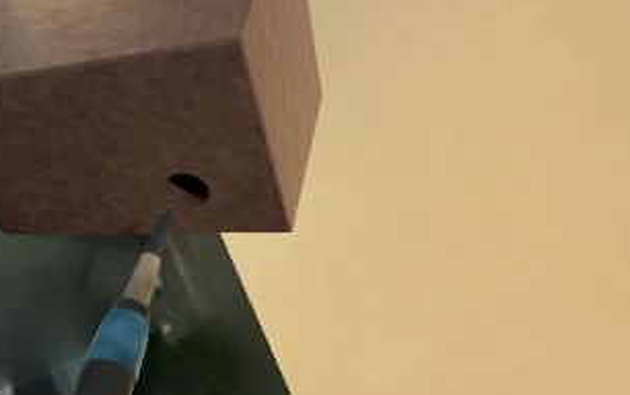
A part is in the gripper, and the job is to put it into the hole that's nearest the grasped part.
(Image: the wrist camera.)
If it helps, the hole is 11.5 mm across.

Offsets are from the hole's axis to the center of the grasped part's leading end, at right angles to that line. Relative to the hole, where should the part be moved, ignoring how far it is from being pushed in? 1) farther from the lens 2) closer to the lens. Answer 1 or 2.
1

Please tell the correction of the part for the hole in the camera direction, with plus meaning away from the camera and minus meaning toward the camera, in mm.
+2.9 mm

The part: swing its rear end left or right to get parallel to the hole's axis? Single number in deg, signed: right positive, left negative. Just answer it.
1

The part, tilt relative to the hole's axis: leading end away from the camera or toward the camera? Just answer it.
away

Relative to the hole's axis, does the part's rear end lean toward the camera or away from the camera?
toward
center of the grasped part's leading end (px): [169, 208]
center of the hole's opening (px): [187, 189]
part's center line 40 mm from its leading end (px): [118, 348]
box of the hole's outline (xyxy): [164, 173, 209, 205]
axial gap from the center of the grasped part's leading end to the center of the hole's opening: 9.2 mm
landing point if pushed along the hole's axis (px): [179, 179]
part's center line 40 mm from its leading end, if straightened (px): [120, 357]
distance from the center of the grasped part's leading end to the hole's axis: 4.0 mm
